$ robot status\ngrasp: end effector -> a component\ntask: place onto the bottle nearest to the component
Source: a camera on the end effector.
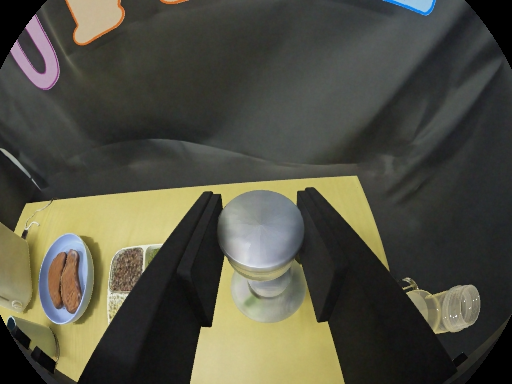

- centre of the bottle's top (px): (269, 270)
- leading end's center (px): (261, 247)
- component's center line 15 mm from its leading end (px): (260, 233)
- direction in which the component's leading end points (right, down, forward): [0.03, 0.58, 0.82]
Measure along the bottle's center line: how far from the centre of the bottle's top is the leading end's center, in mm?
Unclear when looking along the axis: probably 23 to 35 mm. A look from the side would settle it.
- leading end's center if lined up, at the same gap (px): (270, 251)
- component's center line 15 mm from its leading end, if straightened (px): (259, 233)
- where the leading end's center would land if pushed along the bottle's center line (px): (262, 267)
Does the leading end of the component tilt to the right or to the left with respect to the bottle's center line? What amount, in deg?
1° left
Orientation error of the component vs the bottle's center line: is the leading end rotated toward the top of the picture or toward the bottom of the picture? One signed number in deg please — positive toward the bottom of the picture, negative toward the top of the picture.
-1
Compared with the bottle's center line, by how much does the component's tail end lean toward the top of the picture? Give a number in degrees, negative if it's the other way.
-1
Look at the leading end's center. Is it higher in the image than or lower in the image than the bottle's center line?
higher
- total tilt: 2°
